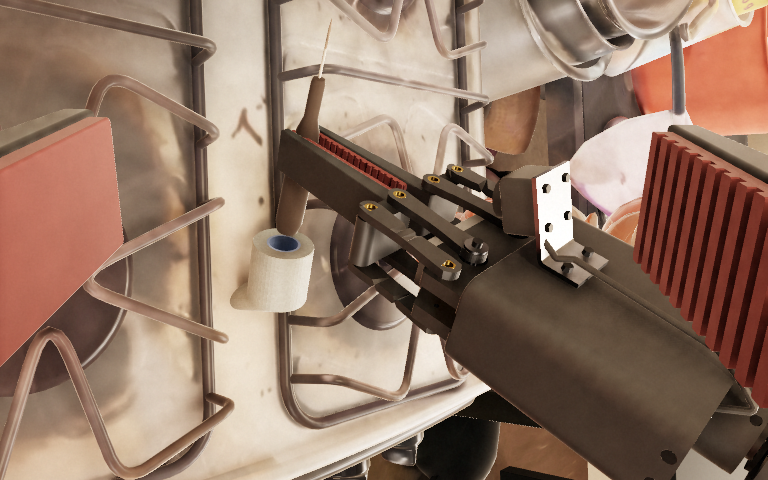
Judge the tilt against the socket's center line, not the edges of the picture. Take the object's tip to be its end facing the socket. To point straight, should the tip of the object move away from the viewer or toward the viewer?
toward

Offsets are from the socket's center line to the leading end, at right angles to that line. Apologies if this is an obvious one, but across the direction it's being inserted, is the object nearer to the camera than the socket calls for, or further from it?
nearer

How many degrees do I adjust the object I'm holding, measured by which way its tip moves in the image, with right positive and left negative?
3°
